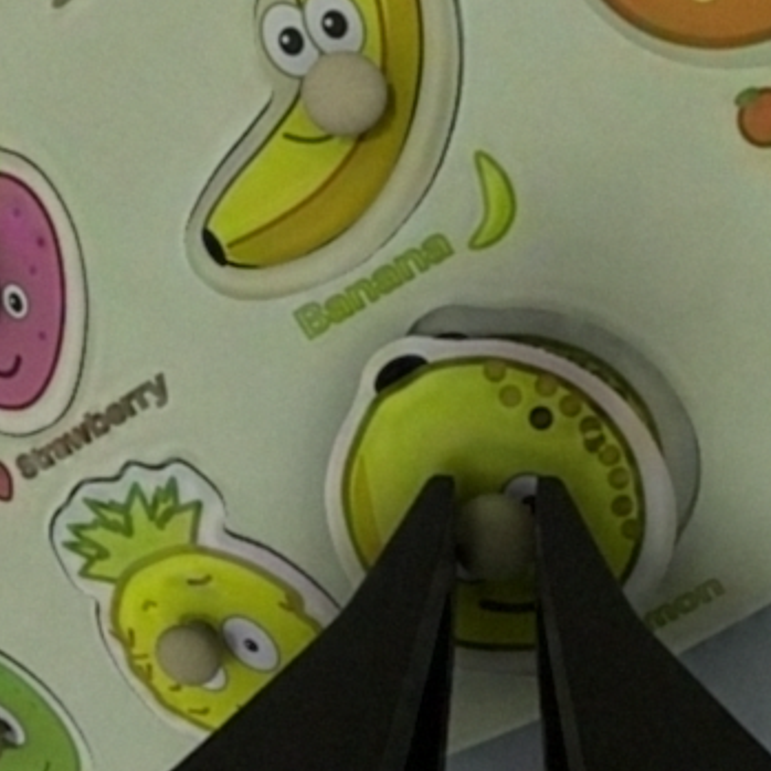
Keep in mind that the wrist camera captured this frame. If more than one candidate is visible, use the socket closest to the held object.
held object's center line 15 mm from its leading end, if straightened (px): (492, 560)
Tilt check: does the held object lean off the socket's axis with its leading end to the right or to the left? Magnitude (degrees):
left, 1 degree
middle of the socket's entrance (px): (534, 472)
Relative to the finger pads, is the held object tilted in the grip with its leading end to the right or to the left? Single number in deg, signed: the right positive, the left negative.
0
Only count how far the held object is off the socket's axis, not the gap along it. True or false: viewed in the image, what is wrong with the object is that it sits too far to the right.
False
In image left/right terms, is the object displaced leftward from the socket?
Yes
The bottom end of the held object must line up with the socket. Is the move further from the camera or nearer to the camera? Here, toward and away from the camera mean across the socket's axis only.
nearer
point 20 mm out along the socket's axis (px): (531, 529)
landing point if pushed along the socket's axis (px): (501, 490)
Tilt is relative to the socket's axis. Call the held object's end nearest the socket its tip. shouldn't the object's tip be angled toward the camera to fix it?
yes
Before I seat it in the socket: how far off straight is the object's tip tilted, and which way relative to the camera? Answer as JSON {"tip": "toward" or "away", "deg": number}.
{"tip": "away", "deg": 10}
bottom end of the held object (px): (498, 511)
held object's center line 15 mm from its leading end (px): (496, 541)
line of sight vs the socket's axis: 23 degrees
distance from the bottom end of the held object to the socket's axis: 6 mm
